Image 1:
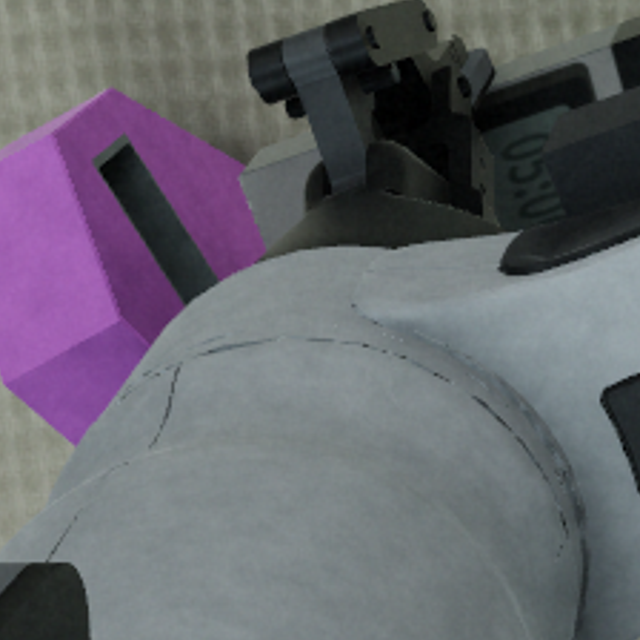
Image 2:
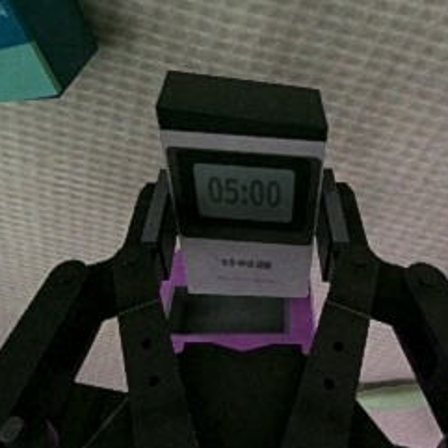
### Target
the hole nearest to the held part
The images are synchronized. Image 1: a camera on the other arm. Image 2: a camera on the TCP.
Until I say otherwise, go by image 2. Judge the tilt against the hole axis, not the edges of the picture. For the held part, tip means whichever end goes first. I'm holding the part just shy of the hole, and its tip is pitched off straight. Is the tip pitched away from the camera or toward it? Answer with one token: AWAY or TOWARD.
AWAY

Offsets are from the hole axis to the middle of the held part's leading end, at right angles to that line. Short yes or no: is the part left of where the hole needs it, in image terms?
No

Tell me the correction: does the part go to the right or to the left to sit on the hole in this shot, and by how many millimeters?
To the left, 15 millimeters

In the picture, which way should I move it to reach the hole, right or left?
left

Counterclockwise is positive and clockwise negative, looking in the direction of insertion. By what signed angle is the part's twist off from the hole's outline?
+2°

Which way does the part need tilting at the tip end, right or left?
Right

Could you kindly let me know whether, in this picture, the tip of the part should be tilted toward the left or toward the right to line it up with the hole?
The tip should be tilted toward the right.
